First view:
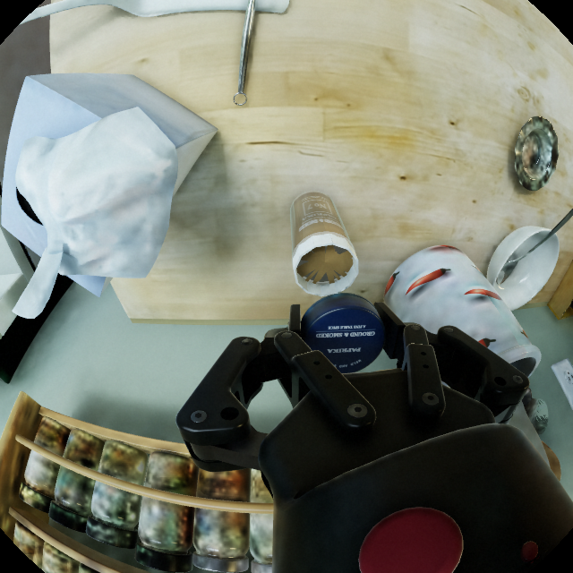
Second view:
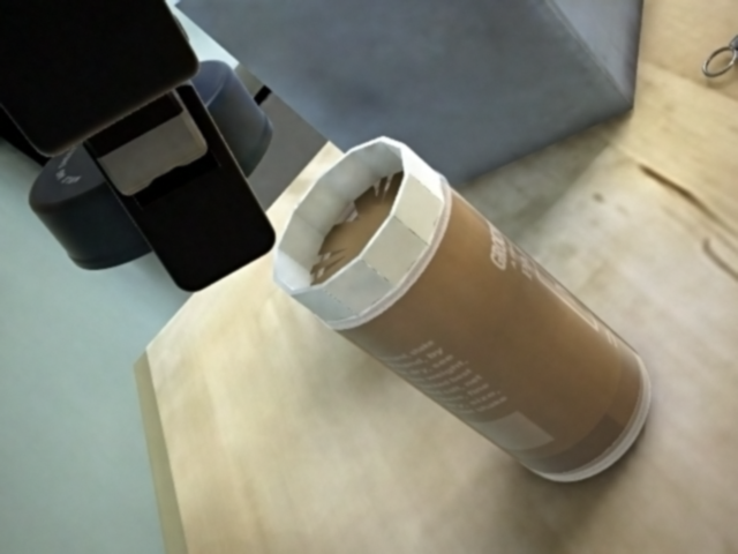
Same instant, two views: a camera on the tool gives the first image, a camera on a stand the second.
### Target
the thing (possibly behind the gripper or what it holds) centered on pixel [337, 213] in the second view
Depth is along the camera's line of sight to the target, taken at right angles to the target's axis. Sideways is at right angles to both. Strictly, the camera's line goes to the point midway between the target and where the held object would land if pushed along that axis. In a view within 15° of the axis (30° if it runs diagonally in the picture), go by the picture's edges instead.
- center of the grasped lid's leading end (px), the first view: (340, 329)
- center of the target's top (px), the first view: (326, 271)
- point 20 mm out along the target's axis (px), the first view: (331, 290)
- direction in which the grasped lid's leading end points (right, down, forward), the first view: [0.01, -0.41, 0.91]
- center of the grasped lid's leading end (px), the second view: (171, 188)
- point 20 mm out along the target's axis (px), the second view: (276, 163)
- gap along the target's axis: 36.4 mm
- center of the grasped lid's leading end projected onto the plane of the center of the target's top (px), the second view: (292, 278)
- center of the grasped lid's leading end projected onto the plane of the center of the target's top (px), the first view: (331, 291)
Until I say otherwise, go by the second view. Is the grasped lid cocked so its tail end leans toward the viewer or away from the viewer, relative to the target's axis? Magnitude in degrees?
toward, 1 degree
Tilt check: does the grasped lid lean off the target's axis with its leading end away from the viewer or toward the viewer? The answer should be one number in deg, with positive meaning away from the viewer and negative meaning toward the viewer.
1
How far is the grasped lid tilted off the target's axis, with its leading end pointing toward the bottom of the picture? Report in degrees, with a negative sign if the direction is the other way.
16
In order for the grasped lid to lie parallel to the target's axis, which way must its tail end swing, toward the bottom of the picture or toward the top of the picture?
down
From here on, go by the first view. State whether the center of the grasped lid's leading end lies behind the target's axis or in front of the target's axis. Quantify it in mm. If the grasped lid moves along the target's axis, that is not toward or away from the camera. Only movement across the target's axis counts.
behind, 18.8 mm
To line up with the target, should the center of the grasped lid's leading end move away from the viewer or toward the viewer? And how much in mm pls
toward, 18.8 mm
